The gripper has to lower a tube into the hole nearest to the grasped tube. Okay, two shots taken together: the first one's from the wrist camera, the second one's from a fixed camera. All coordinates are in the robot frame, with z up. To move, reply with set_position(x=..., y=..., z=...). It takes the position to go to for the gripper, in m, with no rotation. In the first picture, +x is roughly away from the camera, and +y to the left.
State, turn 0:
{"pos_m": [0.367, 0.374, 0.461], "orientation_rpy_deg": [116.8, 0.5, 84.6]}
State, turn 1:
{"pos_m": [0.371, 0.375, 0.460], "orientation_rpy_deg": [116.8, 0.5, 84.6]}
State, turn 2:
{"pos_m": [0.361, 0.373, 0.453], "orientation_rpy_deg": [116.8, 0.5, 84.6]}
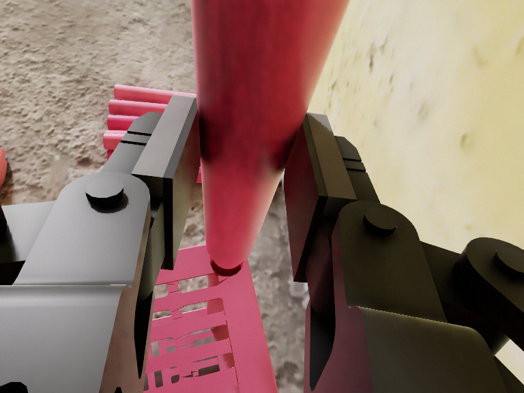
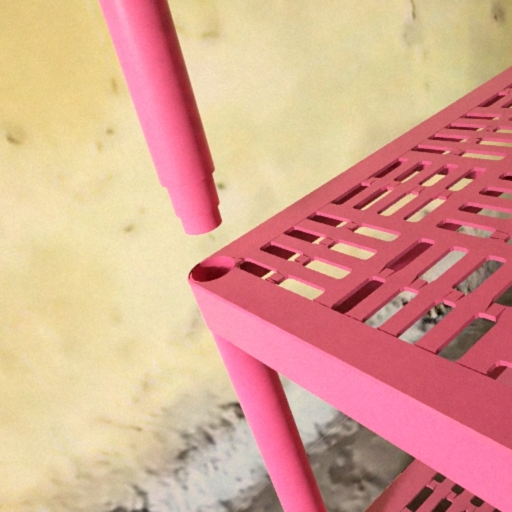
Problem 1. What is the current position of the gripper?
[0.361, 0.373, 0.453]
